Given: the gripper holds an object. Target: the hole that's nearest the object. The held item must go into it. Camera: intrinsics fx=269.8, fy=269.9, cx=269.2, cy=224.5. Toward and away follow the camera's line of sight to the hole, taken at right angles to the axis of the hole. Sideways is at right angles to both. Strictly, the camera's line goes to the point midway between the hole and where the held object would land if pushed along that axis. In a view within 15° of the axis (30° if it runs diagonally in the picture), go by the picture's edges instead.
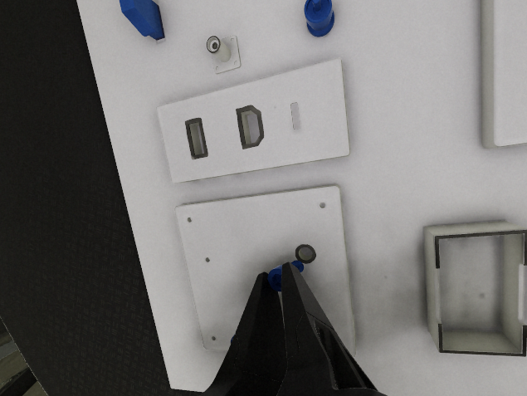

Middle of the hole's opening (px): (305, 254)
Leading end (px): (297, 266)
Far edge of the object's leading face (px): (295, 272)
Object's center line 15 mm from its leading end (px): (287, 273)
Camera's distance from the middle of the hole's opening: 16.9 cm
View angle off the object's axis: 27°
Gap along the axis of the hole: 2.0 mm
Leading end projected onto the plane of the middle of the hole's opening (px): (298, 265)
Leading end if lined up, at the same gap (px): (304, 255)

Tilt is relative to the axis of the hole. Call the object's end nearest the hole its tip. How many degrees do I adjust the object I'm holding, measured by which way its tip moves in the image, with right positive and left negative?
-12°

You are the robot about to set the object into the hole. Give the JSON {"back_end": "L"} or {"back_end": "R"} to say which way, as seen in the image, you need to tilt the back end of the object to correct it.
{"back_end": "R"}

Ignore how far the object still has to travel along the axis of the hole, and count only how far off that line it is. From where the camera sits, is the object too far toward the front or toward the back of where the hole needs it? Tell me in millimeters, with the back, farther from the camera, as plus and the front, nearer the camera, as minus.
+8.9 mm

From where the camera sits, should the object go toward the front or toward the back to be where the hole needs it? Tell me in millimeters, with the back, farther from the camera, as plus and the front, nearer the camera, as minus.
-8.9 mm
